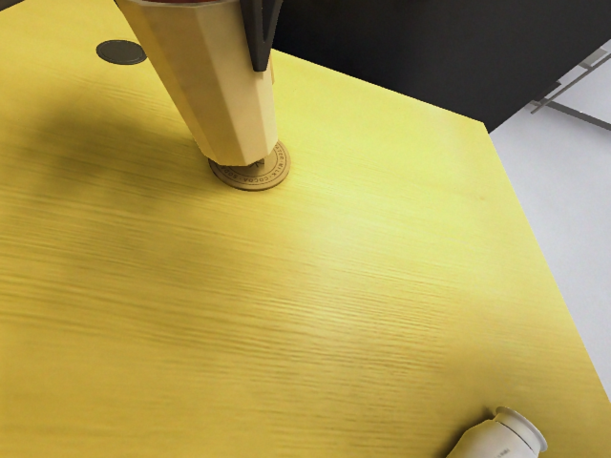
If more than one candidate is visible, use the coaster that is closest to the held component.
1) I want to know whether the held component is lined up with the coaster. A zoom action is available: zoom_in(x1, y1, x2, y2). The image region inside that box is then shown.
zoom_in(120, 0, 450, 330)
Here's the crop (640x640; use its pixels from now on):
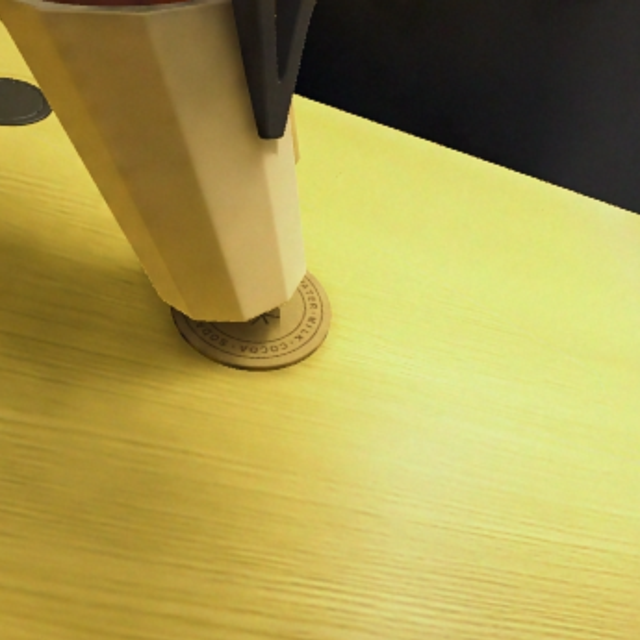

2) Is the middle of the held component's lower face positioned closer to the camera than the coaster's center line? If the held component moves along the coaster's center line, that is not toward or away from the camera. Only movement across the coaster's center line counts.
Yes

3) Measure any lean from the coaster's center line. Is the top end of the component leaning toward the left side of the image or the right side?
Left side

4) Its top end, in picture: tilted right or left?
left

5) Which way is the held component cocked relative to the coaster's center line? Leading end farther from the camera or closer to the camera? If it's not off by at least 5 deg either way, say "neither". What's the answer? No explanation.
Closer

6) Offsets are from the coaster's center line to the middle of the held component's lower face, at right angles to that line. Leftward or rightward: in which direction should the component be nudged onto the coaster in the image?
Rightward

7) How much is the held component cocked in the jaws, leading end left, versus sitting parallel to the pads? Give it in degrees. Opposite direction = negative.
0

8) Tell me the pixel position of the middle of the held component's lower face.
(233, 273)

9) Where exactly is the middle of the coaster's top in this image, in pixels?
(254, 302)

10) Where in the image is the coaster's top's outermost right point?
(331, 304)

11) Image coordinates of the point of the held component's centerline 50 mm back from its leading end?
(200, 170)

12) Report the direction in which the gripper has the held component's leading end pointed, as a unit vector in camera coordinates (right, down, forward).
[-0.02, 0.48, 0.88]

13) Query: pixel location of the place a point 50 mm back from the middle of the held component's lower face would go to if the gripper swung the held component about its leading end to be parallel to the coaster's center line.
(222, 178)

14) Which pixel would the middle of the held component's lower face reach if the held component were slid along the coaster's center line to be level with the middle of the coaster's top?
(237, 304)

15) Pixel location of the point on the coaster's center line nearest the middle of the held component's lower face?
(253, 271)
